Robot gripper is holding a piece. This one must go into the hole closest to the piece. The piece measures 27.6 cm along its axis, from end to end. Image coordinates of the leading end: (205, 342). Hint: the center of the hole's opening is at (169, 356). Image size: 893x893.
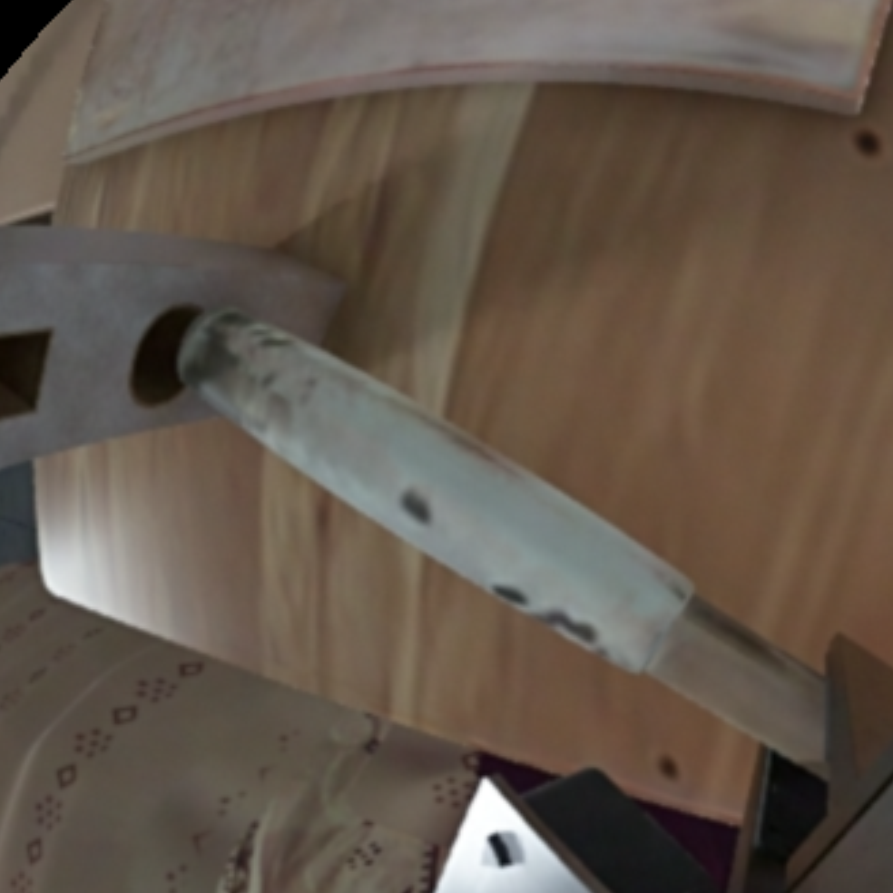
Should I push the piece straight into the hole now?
No. Move the piece 7.5 mm down in the image and 5.6 mm towards the camera. Then push it straight in.

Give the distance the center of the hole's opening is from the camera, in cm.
21.5 cm

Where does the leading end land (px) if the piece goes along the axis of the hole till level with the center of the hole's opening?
(194, 336)

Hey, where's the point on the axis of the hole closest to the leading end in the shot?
(179, 362)
